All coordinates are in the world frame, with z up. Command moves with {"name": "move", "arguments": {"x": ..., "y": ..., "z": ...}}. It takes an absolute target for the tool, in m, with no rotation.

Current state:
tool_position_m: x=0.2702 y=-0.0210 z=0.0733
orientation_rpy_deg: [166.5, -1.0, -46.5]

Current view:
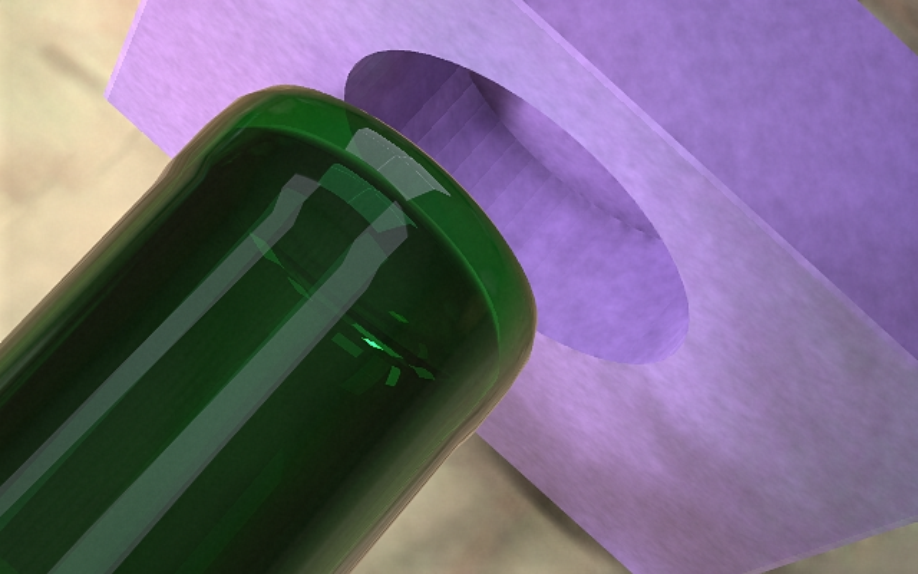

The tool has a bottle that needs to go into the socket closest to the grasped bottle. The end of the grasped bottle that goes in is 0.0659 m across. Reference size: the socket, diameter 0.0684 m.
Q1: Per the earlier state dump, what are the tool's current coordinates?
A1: x=0.2702 y=-0.0210 z=0.0733
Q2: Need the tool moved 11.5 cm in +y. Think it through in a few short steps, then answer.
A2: Now at x=0.2702 y=-0.0210 z=0.0733
Move by x=0.0000 y=0.1150 z=0.0000
x: 0.2702 + 0.0000 = 0.2702
y: -0.0210 + 0.1150 = 0.0940
z: 0.0733 + 0.0000 = 0.0733
=> {"name": "move", "arguments": {"x": 0.2702, "y": 0.0940, "z": 0.0733}}
